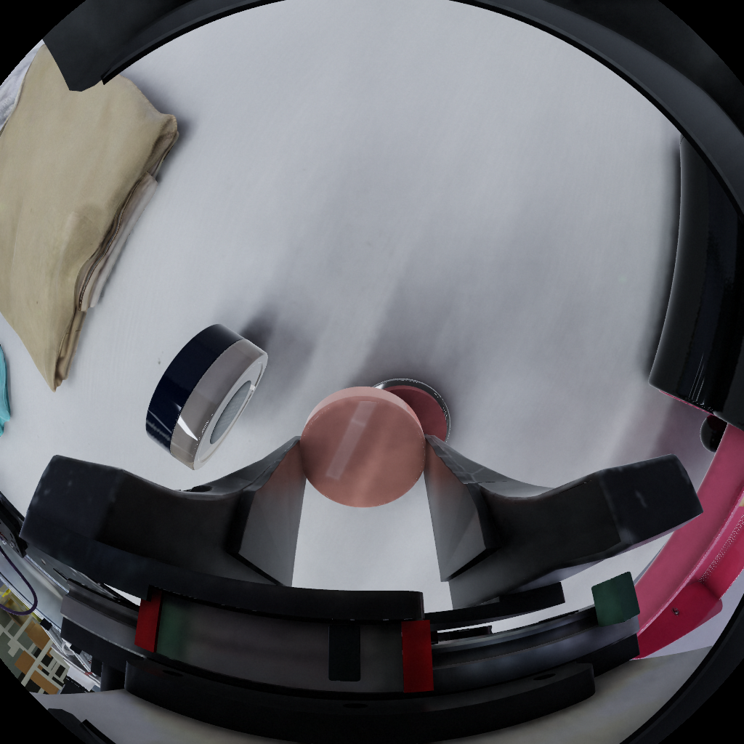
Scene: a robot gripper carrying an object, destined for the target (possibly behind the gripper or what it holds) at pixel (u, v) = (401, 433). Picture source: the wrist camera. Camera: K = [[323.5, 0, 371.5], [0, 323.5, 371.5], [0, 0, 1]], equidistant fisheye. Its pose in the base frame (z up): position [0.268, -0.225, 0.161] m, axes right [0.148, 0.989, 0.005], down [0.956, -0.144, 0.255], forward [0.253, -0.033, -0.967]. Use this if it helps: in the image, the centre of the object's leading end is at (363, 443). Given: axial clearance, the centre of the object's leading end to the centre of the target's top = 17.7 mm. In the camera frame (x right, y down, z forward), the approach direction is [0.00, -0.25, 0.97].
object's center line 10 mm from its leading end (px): (362, 454)
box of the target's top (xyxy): [354, 388, 446, 472]
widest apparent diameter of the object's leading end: 120 px
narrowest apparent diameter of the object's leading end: 106 px
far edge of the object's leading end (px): (368, 492)
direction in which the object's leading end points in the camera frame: [-0.01, -0.25, 0.97]
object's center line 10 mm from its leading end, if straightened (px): (362, 454)
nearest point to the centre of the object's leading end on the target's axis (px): (404, 449)
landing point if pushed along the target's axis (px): (363, 428)
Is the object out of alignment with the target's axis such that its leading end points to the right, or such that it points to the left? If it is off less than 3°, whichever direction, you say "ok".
ok
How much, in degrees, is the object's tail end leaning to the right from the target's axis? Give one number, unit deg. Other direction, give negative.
0
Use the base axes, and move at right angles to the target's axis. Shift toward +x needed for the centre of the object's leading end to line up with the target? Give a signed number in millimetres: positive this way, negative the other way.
5.9
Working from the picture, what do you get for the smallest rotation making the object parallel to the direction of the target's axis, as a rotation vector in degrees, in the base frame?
[0, 0, 0]
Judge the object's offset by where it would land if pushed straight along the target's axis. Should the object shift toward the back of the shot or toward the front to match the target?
Toward the back
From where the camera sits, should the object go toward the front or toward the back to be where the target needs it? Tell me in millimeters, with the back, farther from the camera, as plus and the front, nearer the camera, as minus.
+4.8 mm
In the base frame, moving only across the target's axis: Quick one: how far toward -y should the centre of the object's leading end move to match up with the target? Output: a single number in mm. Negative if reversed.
-18.7
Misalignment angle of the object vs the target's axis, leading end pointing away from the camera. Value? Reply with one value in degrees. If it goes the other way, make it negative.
0
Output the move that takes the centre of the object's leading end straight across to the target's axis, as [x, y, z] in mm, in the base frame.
[5.9, 18.7, 0.0]
